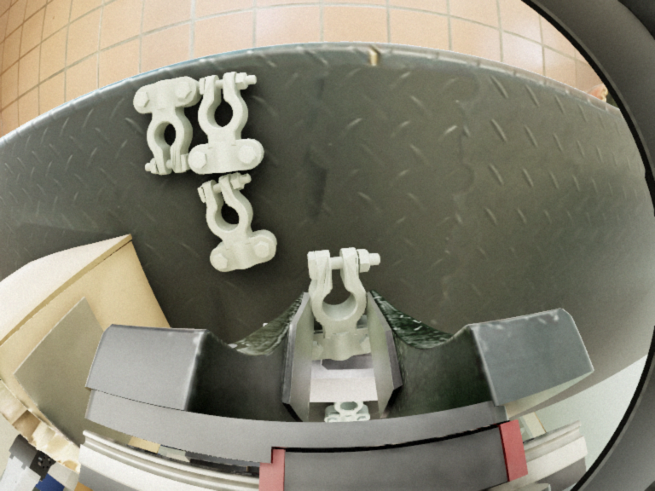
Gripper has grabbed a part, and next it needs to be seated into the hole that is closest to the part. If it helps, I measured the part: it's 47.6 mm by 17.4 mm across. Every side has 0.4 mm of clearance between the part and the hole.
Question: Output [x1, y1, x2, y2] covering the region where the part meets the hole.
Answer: [160, 170, 420, 430]
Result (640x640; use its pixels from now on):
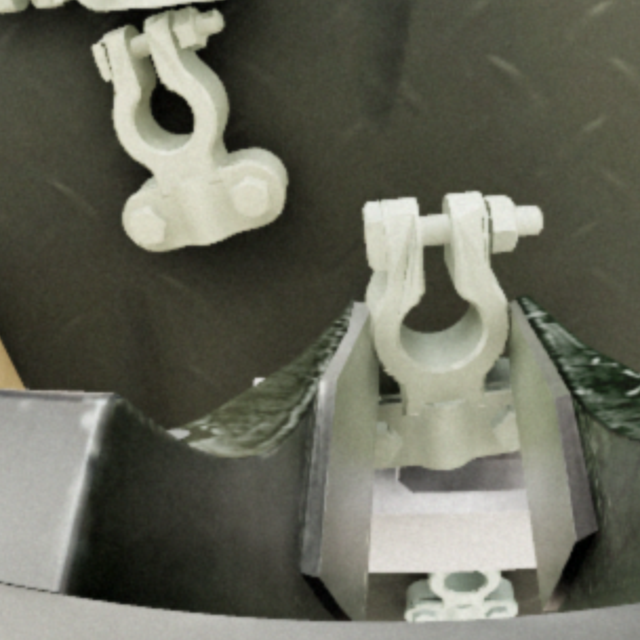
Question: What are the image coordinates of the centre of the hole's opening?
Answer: (498, 457)
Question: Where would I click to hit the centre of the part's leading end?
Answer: (442, 447)
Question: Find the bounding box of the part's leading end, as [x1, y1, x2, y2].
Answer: [358, 416, 528, 472]
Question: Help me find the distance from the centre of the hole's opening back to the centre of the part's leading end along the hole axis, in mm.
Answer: 5
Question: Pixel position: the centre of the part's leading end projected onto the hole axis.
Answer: (501, 447)
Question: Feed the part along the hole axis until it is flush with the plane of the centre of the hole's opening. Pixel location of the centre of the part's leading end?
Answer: (441, 457)
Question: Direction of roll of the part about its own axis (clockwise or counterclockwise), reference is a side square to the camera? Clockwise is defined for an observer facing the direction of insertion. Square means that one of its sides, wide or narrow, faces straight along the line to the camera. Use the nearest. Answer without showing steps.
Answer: Counterclockwise
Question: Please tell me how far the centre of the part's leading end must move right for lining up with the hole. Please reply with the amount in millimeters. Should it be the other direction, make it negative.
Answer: 13
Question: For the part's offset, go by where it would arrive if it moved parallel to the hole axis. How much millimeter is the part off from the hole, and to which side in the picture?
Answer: 13 mm to the left
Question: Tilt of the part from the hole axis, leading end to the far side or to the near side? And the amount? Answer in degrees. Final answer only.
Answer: 17° to the near side
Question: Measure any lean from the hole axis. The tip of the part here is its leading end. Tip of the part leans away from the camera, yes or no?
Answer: No
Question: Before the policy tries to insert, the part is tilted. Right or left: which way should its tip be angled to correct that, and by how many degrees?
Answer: Left, 8 degrees
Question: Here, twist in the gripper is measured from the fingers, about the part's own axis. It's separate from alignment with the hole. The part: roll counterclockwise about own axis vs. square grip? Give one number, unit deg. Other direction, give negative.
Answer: 7
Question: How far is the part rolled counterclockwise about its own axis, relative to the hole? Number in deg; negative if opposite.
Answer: 6
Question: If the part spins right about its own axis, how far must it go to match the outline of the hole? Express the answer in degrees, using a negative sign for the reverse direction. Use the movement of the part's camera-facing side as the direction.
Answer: -6
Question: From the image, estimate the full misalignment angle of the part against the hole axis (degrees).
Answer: 18
